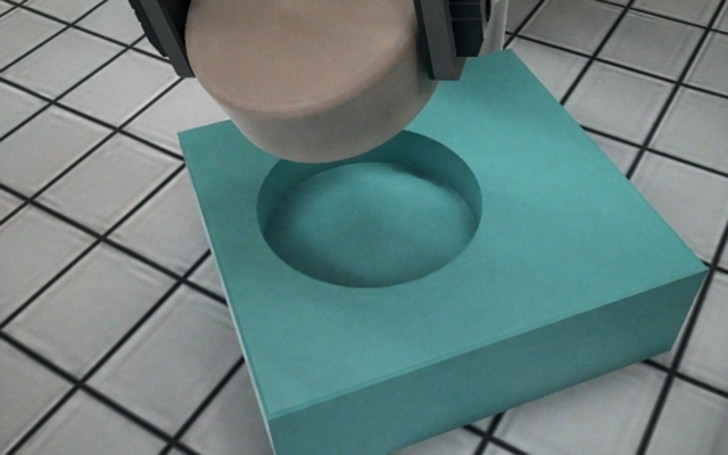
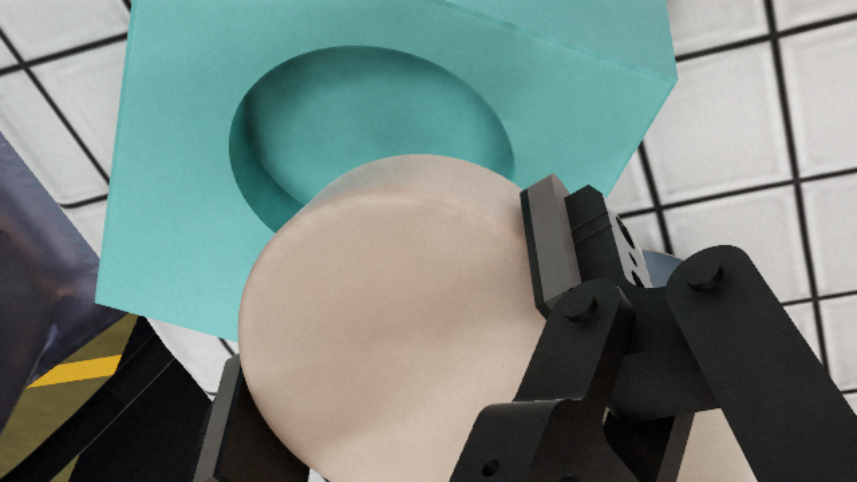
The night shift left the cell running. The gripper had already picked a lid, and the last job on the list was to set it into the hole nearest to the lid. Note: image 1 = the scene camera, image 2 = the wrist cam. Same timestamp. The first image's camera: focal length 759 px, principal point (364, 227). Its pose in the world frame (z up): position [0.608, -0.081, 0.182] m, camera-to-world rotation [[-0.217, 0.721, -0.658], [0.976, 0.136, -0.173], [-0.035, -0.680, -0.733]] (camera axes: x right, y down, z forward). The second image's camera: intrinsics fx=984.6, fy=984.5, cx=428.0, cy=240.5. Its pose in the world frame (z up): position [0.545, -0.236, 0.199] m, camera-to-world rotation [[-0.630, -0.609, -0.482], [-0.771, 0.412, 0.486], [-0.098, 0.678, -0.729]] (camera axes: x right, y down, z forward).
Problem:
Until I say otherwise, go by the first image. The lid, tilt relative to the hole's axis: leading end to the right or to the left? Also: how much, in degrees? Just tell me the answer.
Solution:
Right, 15°
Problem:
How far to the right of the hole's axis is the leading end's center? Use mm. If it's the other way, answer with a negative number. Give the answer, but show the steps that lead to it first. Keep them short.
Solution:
Leading end at (333, 59), hole at (368, 199)
Gap along the axis ≈ 39.2 mm
Pushed straight in, it lands at (341, 165)
Its miss has a component of 25.7 px to the left
Scale that way ≈ 3.28 px/mm
Offset = 25.7 / 3.28 = 7.8 mm
Final answer: -7.8
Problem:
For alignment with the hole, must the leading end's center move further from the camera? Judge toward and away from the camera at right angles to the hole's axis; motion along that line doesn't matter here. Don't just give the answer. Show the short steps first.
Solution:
The first image: leading end at (333, 59), hole at (368, 199)
The second image: leading end at (427, 304), hole at (371, 170)
Let g be the gap along the axis, d the offset away from the first image's camera, and s the offset to the right in the first image
s ≈ -7.8 mm
In the first image it looks 38.5 mm out along the axis: 0.71 g + 0.71 d + 0.02 s = 38.5
In the second image it looks 17.4 mm across the axis (right is positive): 0.92 d - 0.4 s = 17.4
Solving: g = 38.9 mm, d = 15.5 mm
Final answer: No
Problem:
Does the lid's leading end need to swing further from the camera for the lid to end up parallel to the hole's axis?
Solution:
No
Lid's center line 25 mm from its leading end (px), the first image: (300, 1)
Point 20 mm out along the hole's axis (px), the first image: (366, 148)
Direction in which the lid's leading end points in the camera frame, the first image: [0.28, 0.37, 0.88]
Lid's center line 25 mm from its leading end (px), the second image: (401, 356)
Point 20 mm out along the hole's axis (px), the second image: (358, 227)
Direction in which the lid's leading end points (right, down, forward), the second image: [0.19, -0.32, 0.93]
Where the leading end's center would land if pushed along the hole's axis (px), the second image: (444, 183)
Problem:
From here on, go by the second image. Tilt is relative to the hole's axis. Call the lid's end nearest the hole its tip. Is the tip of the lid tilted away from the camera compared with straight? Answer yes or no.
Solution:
yes
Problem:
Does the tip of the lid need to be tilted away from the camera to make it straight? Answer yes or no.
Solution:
no
